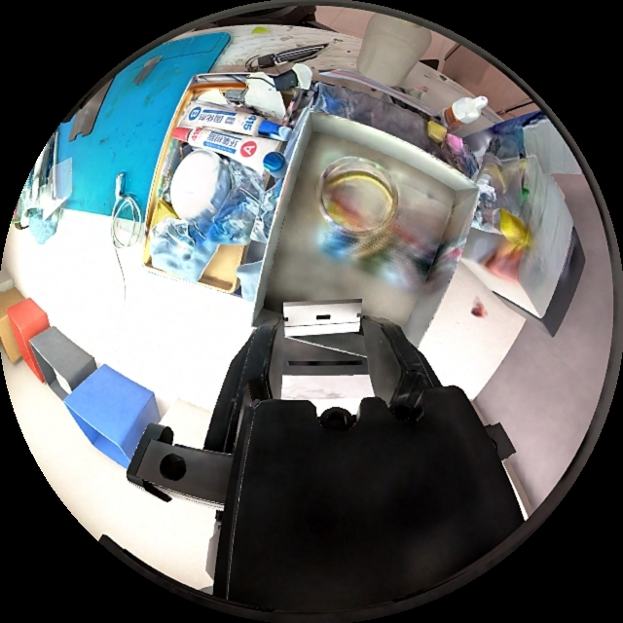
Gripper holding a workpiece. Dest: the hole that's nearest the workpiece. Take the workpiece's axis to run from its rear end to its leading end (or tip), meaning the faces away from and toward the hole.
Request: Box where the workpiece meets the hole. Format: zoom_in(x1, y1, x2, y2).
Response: zoom_in(270, 260, 400, 390)
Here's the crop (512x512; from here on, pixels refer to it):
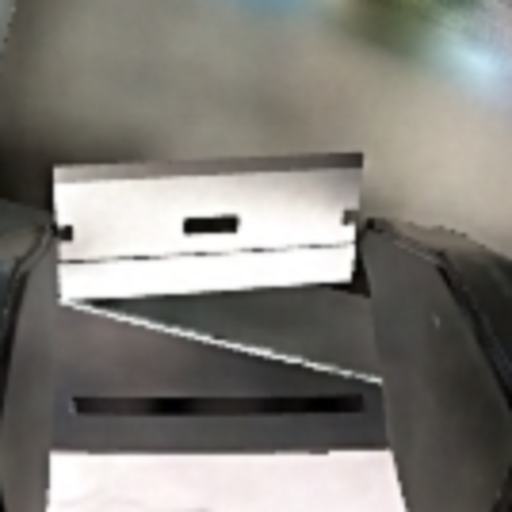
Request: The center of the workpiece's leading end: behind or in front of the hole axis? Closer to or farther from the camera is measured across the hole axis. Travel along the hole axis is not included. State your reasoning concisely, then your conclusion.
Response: Leading end at (208, 290), hole at (220, 406)
Gap along the axis ≈ 17.8 mm
Pushed straight in, it lands at (205, 398)
Its miss has a component of 7.6 px away from the viewer
Scale that way ≈ 4.22 px/mm
Offset = 7.6 / 4.22 = 1.8 mm
Final answer: behind
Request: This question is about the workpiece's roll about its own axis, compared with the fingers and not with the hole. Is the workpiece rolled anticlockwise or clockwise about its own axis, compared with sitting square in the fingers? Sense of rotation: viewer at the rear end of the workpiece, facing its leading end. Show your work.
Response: Across its leading end, its midline runs from (61, 300) to (349, 279)
Square in the fingers, that would run from (61, 291) to (352, 288)
So it's rolled about 6° anticlockwise
Final answer: anticlockwise
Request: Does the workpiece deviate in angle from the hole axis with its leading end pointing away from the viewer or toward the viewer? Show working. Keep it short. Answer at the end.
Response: Leading end at (208, 290)
10 mm back along its center line: (211, 225)
If it were straight, that would be at (210, 222)
The difference has a component of 3.1 px toward the viewer
At about 3.35 px/mm, that's 3.1 / 3.35 = 0.9 mm
Its rear end leans asin(0.9 / 10) = 5° that way, so its leading end points away from the viewer
Final answer: away
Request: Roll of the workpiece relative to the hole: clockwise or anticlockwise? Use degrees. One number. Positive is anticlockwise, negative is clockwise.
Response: 7
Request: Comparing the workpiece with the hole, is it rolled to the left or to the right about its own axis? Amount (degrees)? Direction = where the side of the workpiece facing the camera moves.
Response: 7° right
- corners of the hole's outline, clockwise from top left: (73, 396), (363, 394), (368, 412), (70, 414)
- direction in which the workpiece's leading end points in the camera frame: [0.00, 0.87, 0.49]
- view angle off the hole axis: 53°
